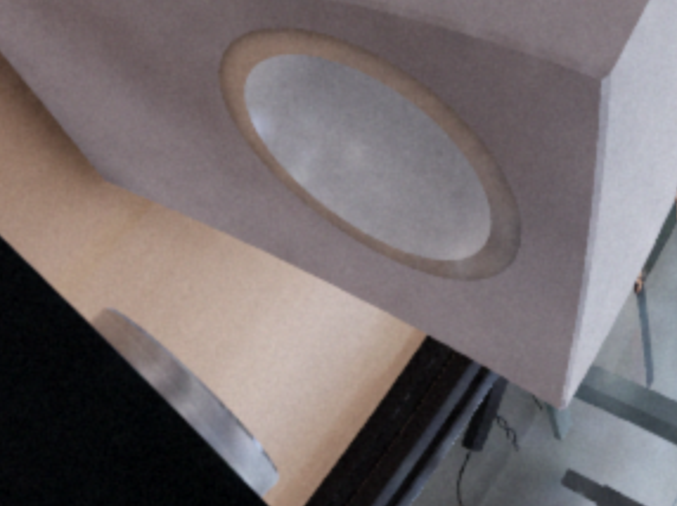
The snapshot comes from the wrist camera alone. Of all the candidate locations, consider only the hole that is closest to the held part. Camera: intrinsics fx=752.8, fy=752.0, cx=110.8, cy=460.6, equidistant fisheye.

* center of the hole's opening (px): (363, 163)
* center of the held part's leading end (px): (192, 392)
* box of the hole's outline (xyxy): [244, 54, 491, 260]
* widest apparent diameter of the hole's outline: 290 px
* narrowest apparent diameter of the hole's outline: 135 px
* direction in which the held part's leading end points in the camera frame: [0.70, -0.71, -0.03]
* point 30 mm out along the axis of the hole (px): (204, 375)
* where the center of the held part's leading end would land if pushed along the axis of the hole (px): (329, 209)
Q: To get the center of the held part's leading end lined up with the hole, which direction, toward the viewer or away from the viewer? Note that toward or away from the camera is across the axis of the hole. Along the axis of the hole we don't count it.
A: toward
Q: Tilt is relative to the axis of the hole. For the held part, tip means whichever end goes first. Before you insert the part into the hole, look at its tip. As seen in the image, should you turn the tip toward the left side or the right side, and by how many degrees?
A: The left side, 7 degrees
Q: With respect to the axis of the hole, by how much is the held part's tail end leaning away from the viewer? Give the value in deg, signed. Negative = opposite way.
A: 0
